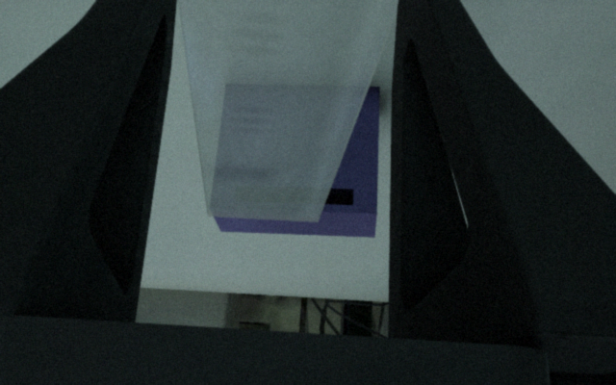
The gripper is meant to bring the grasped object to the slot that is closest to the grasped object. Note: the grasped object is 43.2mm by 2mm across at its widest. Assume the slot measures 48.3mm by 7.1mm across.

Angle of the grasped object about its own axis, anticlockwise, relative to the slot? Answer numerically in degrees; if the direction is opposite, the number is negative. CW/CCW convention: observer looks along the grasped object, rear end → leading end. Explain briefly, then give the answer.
Across its leading end, its midline runs from (207, 213) to (318, 219)
Matched to the slot, that would run from (208, 211) to (318, 221)
So it's rolled about 2° anticlockwise
=> 2
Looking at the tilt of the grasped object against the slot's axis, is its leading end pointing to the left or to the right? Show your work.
Leading end at (263, 216)
50 mm back along its center line: (268, 170)
If it were straight, that would be at (245, 159)
The difference has a component of 20.2 px to the right
At about 3.09 px/mm, that's 20.2 / 3.09 = 6.5 mm
Its rear end leans asin(6.5 / 50) = 7° that way, so its leading end points to the left
=> left
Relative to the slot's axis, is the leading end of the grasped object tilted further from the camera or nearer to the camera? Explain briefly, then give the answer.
Leading end at (263, 216)
50 mm back along its center line: (268, 170)
If it were straight, that would be at (245, 159)
The difference has a component of 15.8 px nearer to the camera
At about 2.74 px/mm, that's 15.8 / 2.74 = 5.8 mm
Its rear end leans asin(5.8 / 50) = 7° that way, so its leading end points further from the camera
=> further
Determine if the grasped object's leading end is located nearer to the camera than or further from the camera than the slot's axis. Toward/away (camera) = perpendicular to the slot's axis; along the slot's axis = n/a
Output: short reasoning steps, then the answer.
Leading end at (263, 216), slot at (293, 195)
Gap along the axis ≈ 6.2 mm
Pushed straight in, it lands at (265, 222)
Its miss has a component of 19.8 px nearer to the camera
Scale that way ≈ 2.27 px/mm
Offset = 19.8 / 2.27 = 8.7 mm
=> nearer
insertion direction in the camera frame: [0.06, 0.41, 0.91]
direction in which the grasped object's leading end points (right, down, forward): [-0.10, 0.33, 0.94]
